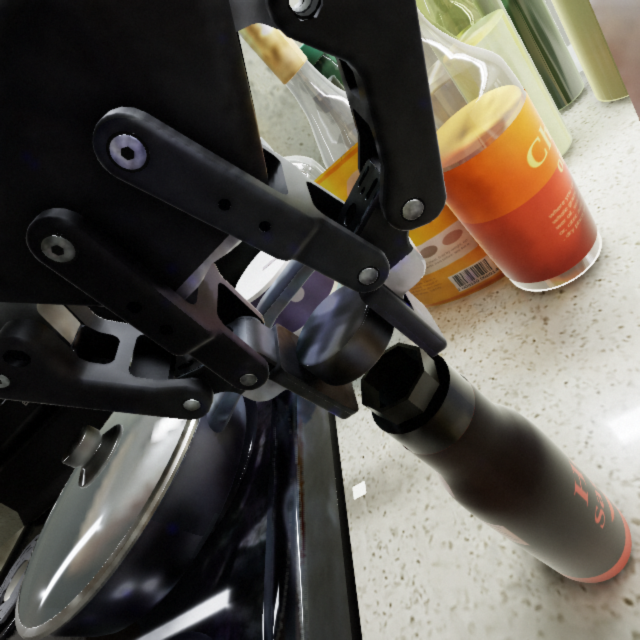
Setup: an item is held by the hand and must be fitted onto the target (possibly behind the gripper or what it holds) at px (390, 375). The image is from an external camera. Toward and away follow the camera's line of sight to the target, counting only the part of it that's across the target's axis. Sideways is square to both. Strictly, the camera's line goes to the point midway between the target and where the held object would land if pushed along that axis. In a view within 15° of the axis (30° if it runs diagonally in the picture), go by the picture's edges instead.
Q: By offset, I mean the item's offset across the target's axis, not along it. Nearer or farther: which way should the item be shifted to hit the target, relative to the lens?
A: Nearer
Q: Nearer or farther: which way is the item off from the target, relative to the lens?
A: Farther
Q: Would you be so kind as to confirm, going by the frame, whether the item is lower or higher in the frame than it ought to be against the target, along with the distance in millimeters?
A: Higher, 1 mm
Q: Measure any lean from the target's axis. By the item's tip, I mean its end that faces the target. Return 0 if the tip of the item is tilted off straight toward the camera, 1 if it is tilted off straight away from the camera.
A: 0
